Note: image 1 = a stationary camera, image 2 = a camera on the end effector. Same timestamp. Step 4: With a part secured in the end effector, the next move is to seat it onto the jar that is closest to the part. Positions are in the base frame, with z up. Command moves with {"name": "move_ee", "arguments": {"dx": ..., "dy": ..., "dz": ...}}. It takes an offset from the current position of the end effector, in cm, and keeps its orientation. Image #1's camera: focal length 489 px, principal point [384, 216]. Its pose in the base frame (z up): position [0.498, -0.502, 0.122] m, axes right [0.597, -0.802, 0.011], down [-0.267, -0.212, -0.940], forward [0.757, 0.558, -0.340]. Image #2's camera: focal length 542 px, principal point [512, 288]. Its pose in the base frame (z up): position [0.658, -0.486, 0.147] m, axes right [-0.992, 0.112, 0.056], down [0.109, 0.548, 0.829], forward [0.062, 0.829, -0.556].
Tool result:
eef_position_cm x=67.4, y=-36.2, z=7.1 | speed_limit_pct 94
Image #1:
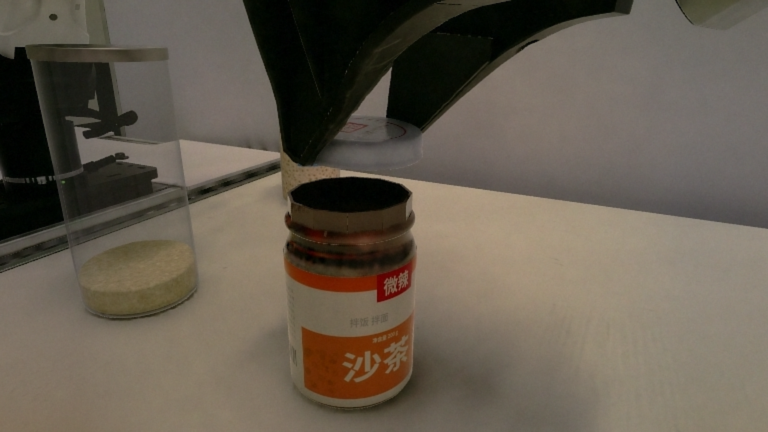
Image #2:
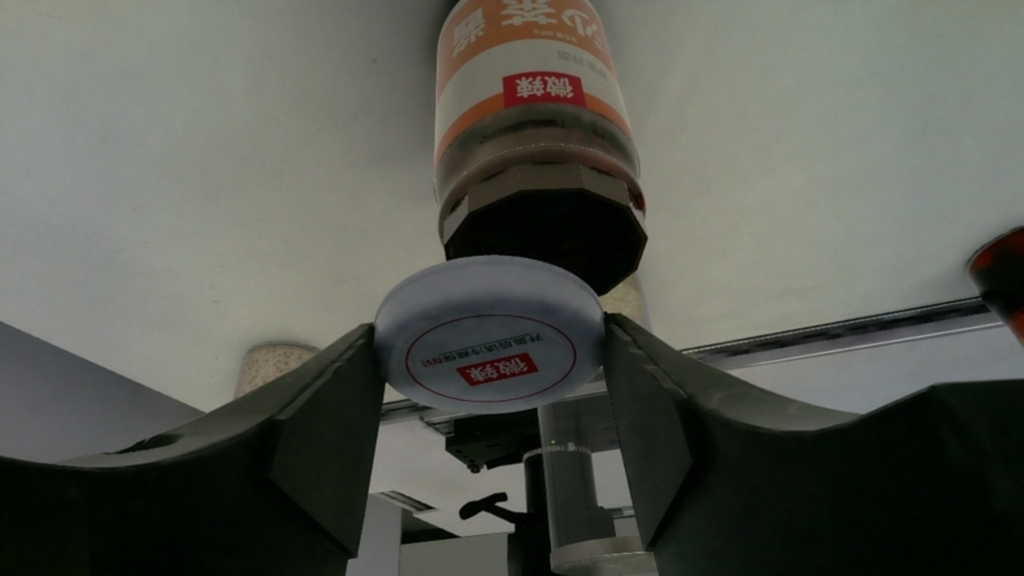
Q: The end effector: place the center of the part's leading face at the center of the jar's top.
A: {"name": "move_ee", "arguments": {"dx": -1.7, "dy": -1.0, "dz": -1.5}}
